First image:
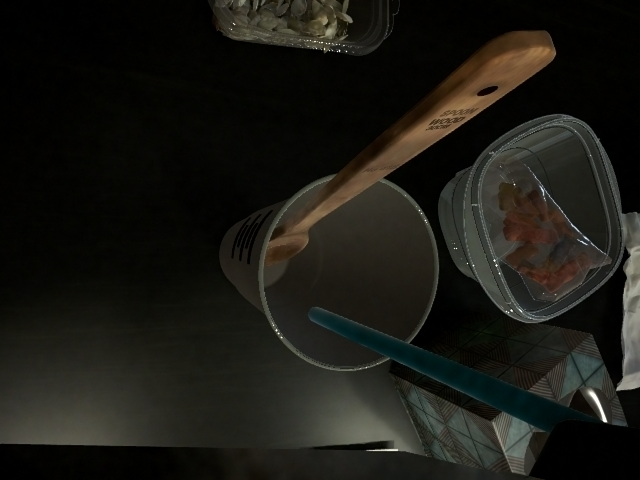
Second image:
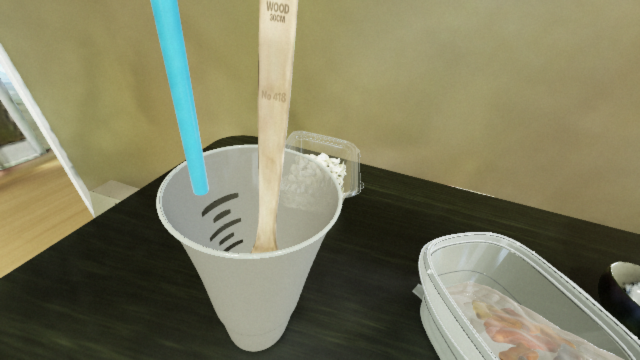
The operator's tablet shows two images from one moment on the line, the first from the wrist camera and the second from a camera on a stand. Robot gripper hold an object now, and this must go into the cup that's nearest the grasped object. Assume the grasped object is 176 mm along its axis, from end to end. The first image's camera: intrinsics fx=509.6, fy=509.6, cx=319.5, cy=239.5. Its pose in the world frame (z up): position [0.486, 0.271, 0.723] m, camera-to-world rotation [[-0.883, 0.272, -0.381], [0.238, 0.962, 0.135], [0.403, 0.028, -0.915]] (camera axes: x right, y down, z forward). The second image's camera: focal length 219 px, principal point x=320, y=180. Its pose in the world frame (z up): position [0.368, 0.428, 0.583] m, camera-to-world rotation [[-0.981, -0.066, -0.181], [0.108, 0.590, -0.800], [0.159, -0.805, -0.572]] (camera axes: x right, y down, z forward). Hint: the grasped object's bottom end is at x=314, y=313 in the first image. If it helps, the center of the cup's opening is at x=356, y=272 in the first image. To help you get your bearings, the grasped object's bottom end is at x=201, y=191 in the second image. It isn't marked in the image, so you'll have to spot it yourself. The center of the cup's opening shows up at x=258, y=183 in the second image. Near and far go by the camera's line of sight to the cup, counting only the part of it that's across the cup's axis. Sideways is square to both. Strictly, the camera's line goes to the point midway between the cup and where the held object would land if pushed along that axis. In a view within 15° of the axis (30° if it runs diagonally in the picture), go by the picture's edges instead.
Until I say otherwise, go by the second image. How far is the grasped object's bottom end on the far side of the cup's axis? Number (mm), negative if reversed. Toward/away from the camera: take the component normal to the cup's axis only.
-4.8
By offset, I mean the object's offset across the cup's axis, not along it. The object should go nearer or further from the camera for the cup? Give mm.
Further, 4.8 mm.
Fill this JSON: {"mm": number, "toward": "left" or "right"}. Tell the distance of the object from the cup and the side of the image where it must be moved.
{"mm": 29.1, "toward": "right"}
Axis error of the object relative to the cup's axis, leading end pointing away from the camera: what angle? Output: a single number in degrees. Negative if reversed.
1
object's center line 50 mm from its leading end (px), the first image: x=367, y=337
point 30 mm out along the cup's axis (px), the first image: x=388, y=278
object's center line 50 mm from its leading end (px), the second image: x=181, y=90
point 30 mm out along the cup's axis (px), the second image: x=258, y=136
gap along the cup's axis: 1.8 mm
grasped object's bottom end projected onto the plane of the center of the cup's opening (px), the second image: x=202, y=194
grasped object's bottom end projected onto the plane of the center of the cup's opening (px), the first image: x=313, y=313
